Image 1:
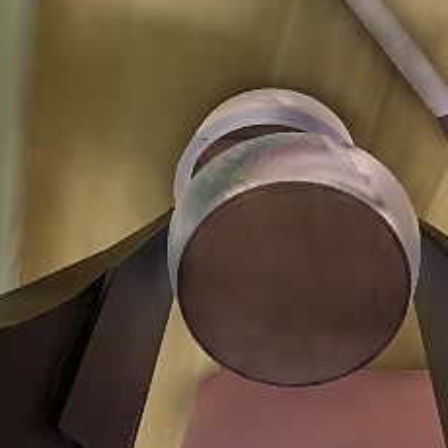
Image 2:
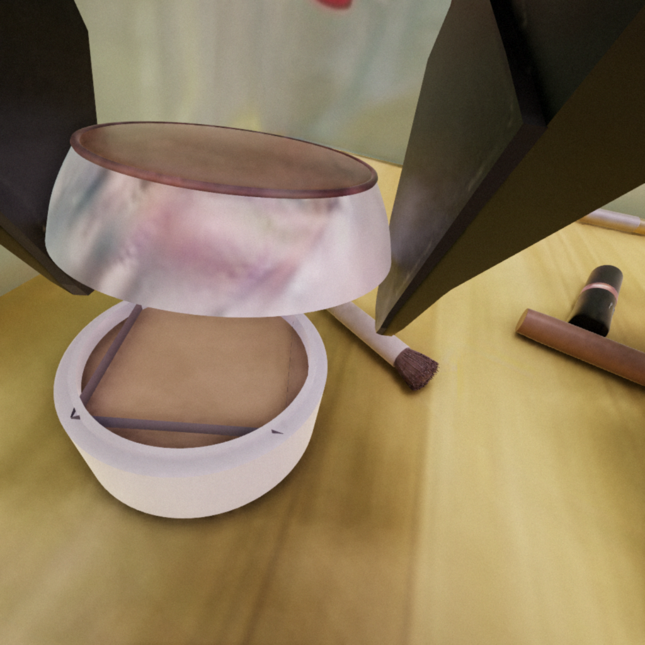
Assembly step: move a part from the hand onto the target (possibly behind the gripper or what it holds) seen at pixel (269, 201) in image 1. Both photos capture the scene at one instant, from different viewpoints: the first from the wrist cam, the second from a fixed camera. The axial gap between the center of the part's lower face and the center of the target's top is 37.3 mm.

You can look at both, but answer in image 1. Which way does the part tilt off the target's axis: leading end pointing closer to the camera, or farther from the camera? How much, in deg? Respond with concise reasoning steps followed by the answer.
If it were straight, the part would be seen about 39° from end-on
It's seen about 32° from end-on
Its back end leans 39 - 32 = 7° closer to the camera, so its leading end points farther from the camera
=> 7 deg farther
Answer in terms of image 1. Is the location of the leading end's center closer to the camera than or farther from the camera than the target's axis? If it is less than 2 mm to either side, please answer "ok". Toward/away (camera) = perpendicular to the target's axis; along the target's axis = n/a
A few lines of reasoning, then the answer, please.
Image 1: leading end at x=293, y=253, target at x=269, y=201
Image 2: leading end at x=237, y=229, target at x=203, y=347
Let g be the gap along the axis, d the offset away from image 1's camera, and s the offset to the right in image 1
s ≈ 9.2 mm
In image 1 it looks 14.5 mm out along the axis: 0.53 g + 0.85 d - 0.04 s = 14.5
In image 2 it looks 27.5 mm out along the axis: 0.7 g - 0.66 d - 0.28 s = 27.5
Solving: g = 37.4 mm, d = -5.9 mm
=> closer
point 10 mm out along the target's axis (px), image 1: x=268, y=216
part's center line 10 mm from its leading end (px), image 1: x=293, y=273
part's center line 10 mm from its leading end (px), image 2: x=238, y=187
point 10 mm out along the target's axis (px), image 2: x=200, y=322
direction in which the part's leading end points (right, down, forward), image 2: [-0.15, 0.82, 0.55]
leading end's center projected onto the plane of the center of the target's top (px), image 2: x=239, y=339
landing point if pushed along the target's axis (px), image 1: x=294, y=189
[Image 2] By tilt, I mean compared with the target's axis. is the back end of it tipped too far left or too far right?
right
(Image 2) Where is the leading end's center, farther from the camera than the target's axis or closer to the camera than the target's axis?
farther
